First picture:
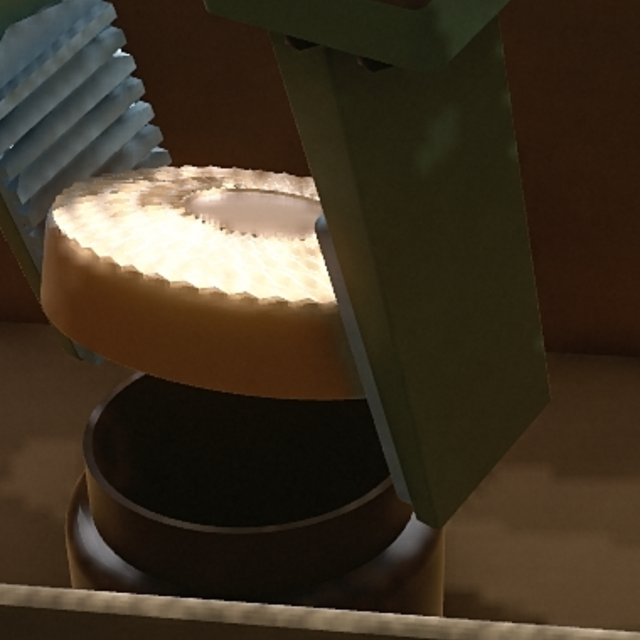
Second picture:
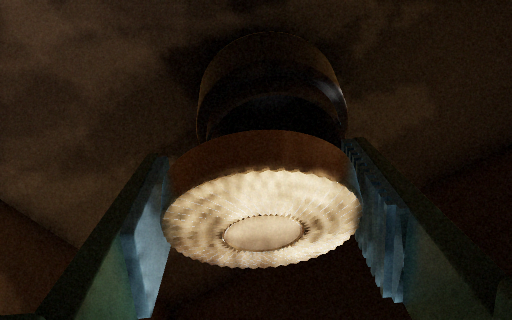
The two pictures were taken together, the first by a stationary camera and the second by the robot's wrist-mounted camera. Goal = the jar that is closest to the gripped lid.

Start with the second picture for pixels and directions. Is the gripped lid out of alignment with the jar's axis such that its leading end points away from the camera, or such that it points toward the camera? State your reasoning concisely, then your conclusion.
Leading end at (259, 191)
10 mm back along its center line: (262, 222)
If it were straight, that would be at (261, 216)
The difference has a component of 6.4 px away from the camera
At about 2.55 px/mm, that's 6.4 / 2.55 = 2.5 mm
Its back end leans asin(2.5 / 10) = 14° that way, so its leading end points toward the camera
=> toward
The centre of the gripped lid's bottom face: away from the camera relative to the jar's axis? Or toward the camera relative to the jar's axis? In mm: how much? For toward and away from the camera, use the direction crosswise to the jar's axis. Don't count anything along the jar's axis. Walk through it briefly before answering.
The second picture: leading end at (259, 191), jar at (275, 153)
The first picture: leading end at (255, 316), jar at (249, 430)
Let g be the gap along the axis, d the offset away from the second picture's camera, and s the offset to the right in the second picture
s ≈ -6.0 mm
In the second picture it looks 10.4 mm out along the axis: 0.62 g + 0.79 d + 0.03 s = 10.4
In the first picture it looks 1.5 mm across the axis (right is positive): 0.68 d - 0.74 s = 1.5
Solving: g = 22.6 mm, d = -4.3 mm
=> 4.3 mm toward
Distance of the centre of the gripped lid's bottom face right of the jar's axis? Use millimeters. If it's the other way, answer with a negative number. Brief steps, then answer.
Leading end at (259, 191), jar at (275, 153)
Gap along the axis ≈ 22.4 mm
Pushed straight on, it lands at (256, 144)
Its miss has a component of 18.1 px left
Scale that way ≈ 3.03 px/mm
Offset = 18.1 / 3.03 = 6.0 mm
=> -6.0
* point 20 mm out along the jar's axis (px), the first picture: (242, 305)
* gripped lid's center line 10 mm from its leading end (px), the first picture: (265, 241)
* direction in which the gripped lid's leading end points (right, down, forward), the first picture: [-0.11, 0.90, 0.41]
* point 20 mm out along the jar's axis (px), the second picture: (280, 194)
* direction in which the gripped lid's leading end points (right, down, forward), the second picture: [-0.06, -0.80, 0.60]
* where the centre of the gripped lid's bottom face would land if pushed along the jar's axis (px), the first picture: (262, 459)
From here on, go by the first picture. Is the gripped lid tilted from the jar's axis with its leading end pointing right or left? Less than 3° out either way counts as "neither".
left
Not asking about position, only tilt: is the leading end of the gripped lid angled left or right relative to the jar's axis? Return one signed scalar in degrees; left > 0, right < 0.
+10
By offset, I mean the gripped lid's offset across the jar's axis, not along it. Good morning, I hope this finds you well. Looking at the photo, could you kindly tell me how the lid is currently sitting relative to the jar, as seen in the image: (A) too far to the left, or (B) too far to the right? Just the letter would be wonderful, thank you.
B
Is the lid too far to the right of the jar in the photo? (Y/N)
Y
